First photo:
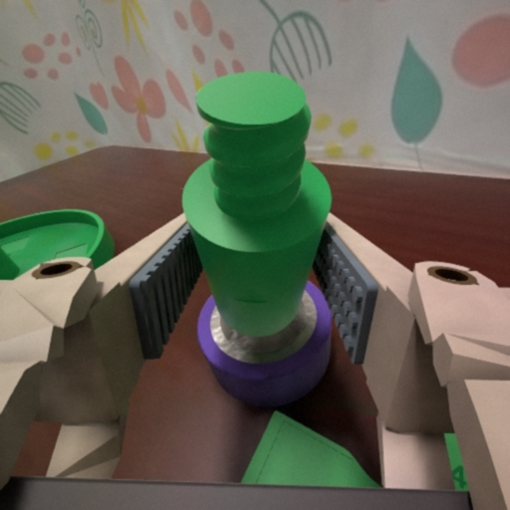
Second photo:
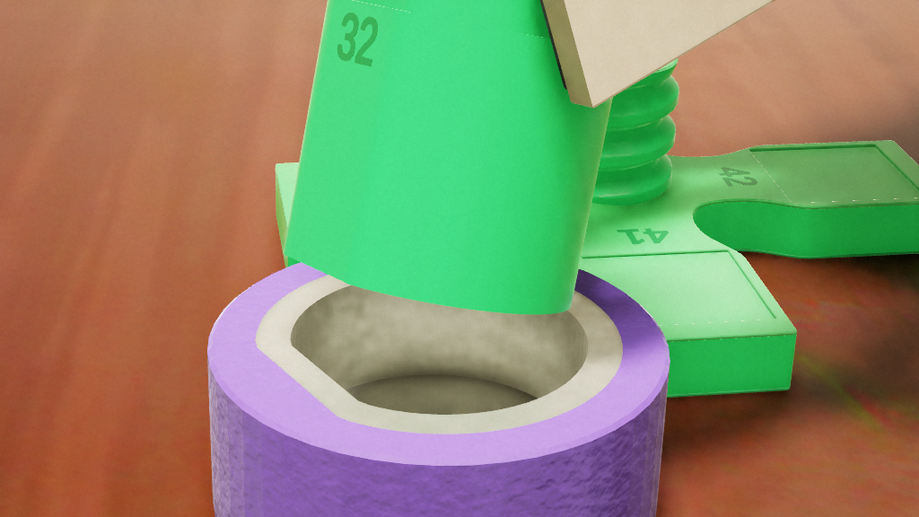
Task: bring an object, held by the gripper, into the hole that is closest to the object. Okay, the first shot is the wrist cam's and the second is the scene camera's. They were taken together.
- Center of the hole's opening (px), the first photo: (262, 313)
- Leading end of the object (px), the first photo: (257, 294)
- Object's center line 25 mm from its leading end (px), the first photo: (257, 267)
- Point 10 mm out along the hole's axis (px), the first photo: (259, 300)
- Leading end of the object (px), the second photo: (427, 277)
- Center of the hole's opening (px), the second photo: (439, 338)
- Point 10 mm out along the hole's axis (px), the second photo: (441, 277)
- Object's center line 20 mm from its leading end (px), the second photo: (453, 141)
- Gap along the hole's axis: 1.13 cm
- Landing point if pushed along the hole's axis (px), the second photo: (426, 346)
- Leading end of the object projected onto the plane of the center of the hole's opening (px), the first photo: (260, 309)

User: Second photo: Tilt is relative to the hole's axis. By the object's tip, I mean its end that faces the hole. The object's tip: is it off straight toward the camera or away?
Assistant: Toward, by 17°.

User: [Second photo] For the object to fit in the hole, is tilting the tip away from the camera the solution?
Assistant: Yes

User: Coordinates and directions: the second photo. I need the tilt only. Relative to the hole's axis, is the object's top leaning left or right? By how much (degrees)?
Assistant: 9 deg right

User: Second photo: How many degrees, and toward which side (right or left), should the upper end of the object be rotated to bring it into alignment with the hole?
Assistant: 9° to the left

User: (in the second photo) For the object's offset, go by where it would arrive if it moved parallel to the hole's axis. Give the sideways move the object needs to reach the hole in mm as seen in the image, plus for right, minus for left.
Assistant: +1.9 mm

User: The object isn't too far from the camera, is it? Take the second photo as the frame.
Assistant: No, it isn't.

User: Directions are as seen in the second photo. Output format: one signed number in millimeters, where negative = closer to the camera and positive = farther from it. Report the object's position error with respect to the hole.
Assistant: -2.6

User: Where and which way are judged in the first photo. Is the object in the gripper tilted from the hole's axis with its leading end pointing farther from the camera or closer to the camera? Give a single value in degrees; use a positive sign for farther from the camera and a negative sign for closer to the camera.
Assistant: 19

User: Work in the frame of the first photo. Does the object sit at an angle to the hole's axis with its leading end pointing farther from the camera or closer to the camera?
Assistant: Farther
